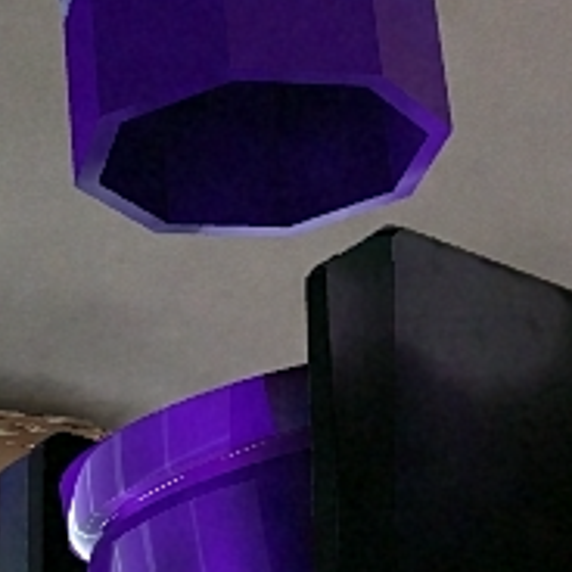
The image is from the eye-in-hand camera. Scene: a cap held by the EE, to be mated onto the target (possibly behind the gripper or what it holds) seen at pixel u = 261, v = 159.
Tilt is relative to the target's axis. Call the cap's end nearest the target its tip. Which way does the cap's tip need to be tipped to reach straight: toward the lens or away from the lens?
Away from the lens, by 4°.

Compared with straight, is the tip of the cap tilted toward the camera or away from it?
The tip is tilted 4° toward the camera.

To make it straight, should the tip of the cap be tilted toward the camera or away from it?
The tip should be tilted 4° away from the camera.

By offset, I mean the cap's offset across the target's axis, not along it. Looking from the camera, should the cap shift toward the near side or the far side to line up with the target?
Near side

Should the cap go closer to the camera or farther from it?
Closer

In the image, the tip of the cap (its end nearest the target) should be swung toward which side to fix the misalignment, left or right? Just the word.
right
